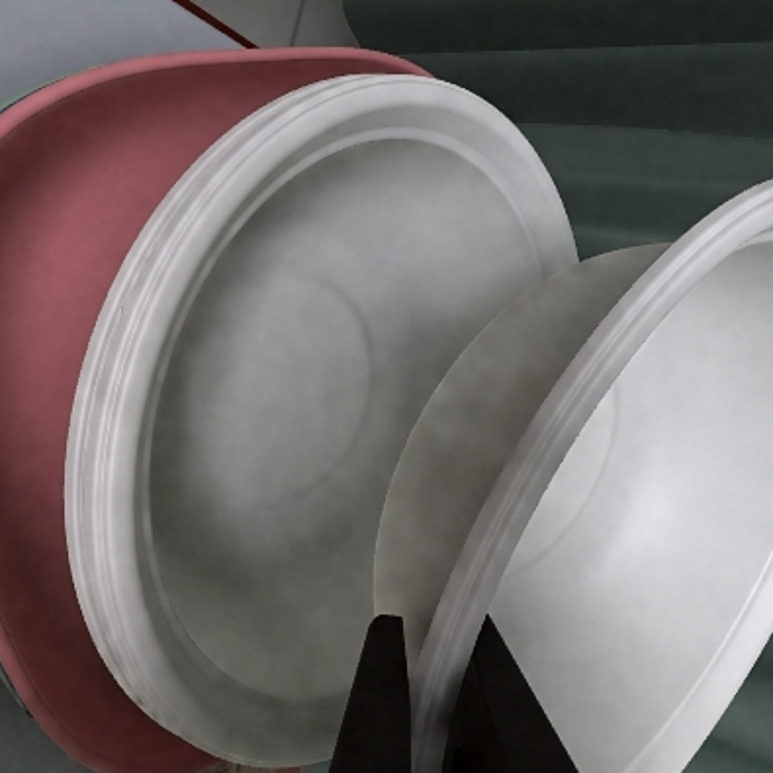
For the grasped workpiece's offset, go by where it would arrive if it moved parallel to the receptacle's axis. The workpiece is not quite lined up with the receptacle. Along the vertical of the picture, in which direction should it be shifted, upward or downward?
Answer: Upward

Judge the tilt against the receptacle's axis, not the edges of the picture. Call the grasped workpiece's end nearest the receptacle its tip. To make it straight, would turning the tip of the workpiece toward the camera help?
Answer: Yes

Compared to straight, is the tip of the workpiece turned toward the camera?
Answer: No

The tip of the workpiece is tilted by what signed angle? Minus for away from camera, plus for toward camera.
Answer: -5°

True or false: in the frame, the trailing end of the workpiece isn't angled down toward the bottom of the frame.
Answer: False

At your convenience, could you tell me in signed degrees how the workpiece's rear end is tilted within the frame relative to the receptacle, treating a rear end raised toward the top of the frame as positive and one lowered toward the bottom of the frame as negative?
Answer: -12°

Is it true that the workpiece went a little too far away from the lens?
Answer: Yes

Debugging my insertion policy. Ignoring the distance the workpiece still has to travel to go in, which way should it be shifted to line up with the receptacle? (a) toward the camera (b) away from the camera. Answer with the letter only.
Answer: a

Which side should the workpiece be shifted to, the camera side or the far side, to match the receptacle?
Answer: The camera side, 12.4 mm.
